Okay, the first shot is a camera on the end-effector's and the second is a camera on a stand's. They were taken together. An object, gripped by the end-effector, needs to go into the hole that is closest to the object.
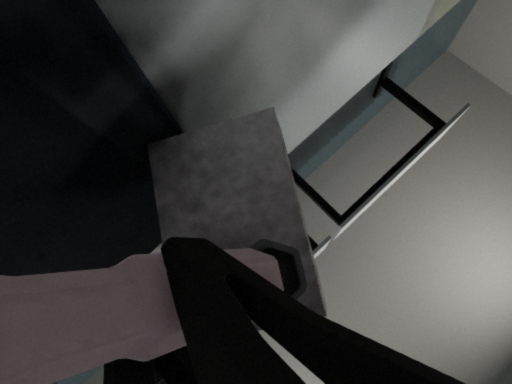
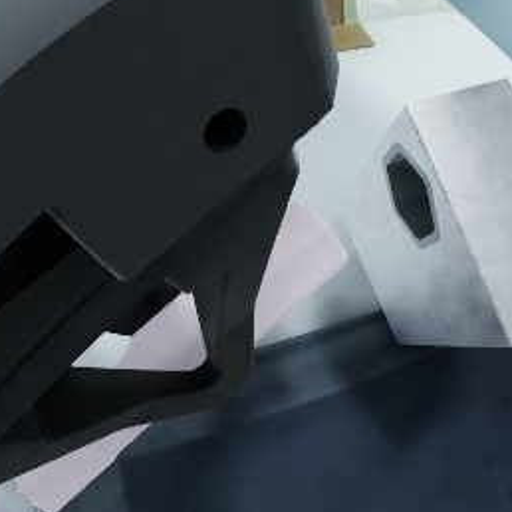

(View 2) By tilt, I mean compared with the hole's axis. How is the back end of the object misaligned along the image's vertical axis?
Tilted down
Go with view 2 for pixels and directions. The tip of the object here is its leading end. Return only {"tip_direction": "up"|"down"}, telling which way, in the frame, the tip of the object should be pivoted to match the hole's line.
{"tip_direction": "down"}
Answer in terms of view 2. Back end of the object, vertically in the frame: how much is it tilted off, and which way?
18°, down
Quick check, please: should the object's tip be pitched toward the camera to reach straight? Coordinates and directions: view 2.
Yes
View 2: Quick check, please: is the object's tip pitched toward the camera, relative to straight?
No
